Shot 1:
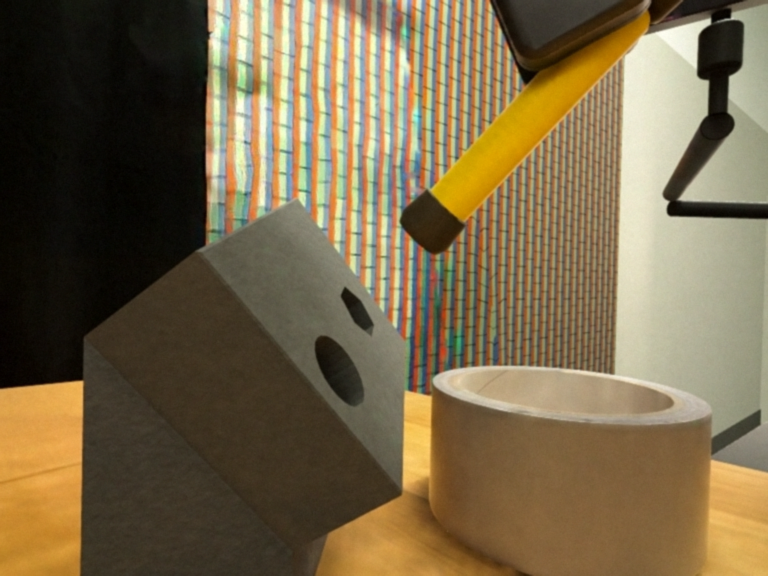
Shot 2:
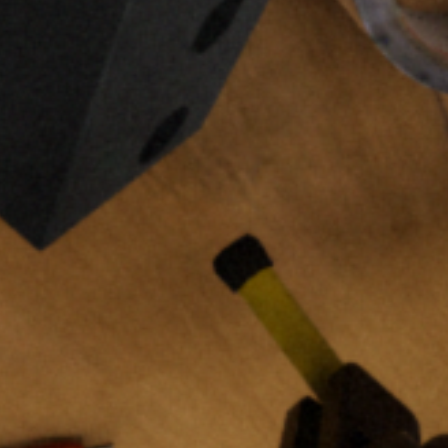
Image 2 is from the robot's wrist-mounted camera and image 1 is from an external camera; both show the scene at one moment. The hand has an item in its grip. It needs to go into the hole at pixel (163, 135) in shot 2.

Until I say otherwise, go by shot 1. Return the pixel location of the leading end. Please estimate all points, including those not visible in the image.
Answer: [418, 237]

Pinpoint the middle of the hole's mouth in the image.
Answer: [340, 370]

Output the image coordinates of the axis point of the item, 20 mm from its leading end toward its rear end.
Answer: [487, 164]

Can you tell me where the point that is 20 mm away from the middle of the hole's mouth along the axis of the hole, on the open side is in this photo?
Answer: [411, 326]

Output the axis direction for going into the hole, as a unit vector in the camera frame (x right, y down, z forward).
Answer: [-0.81, 0.53, 0.23]

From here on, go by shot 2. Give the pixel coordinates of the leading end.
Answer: [231, 248]

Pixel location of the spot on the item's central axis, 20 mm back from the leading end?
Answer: [283, 318]

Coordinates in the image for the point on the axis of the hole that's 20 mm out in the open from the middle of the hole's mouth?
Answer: [223, 186]

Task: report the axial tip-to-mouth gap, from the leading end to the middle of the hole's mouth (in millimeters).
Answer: 32

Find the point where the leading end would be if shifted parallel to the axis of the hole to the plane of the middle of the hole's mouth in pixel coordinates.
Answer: [126, 159]

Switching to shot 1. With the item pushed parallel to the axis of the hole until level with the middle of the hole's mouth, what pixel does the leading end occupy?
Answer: [300, 316]

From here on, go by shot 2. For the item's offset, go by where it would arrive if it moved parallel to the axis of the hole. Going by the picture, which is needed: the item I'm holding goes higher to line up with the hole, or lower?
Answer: higher

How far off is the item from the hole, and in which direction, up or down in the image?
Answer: 10 mm down

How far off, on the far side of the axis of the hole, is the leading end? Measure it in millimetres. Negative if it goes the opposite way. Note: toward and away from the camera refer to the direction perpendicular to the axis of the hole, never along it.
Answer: -12

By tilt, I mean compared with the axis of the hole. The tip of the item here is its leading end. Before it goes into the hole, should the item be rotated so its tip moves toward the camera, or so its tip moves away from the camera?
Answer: It should be rotated so its tip moves toward the camera.

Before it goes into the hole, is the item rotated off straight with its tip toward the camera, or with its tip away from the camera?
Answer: It's rotated with its tip away from the camera.

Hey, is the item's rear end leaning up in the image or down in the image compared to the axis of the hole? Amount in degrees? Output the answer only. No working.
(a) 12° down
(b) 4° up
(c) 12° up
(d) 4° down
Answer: a

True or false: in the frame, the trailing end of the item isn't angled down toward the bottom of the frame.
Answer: False
